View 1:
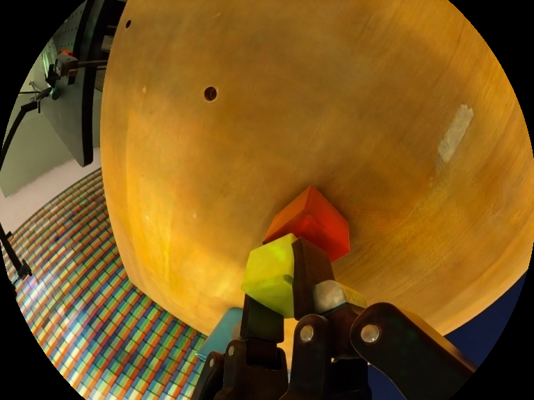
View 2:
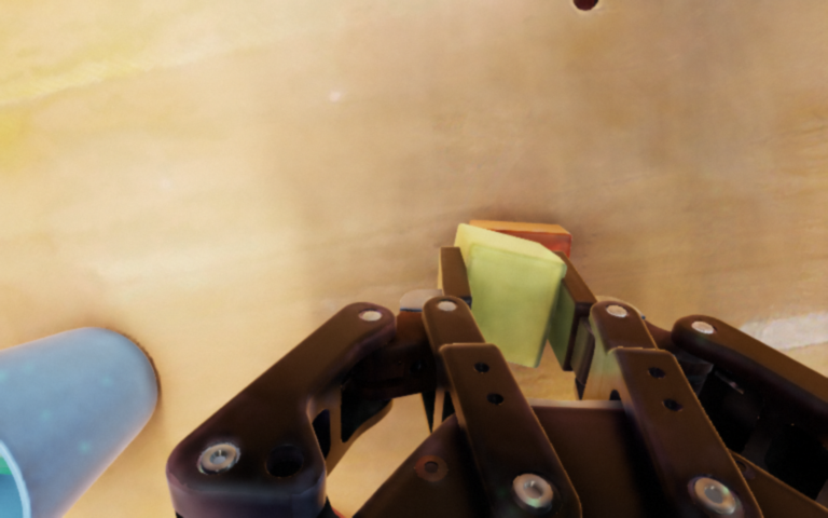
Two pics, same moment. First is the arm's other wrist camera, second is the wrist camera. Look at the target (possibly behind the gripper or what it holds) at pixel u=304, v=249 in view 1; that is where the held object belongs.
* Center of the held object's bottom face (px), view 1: (288, 260)
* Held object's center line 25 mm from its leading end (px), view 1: (280, 297)
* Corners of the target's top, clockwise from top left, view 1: (259, 243), (305, 208), (351, 252), (303, 278)
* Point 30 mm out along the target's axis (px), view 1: (294, 293)
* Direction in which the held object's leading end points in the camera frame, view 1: [0.23, -0.49, 0.84]
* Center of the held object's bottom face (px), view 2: (489, 277)
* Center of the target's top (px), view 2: (515, 281)
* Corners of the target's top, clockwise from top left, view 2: (466, 227), (573, 234), (562, 334), (459, 326)
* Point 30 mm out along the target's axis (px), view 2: (524, 304)
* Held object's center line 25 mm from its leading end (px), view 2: (494, 300)
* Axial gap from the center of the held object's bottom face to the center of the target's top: 5 mm
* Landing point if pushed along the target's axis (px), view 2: (488, 274)
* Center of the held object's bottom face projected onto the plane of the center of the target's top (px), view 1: (290, 254)

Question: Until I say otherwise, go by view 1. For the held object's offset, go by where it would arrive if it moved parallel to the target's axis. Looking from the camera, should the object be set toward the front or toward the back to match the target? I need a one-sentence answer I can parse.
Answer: It should be set toward the front.

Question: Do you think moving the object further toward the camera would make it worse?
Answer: No

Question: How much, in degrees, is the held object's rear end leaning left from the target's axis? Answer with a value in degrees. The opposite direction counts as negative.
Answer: -4

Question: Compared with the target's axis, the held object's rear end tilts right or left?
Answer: Right

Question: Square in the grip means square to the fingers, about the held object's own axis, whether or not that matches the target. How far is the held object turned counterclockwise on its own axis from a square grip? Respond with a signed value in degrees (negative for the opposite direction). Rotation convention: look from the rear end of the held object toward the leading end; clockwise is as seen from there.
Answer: -8

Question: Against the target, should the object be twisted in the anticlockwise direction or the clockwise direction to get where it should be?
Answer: anticlockwise

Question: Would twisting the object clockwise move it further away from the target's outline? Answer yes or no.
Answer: Yes

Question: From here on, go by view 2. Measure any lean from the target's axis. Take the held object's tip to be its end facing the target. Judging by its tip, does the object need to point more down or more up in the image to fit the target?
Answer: down

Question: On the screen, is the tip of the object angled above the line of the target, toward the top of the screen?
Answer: Yes
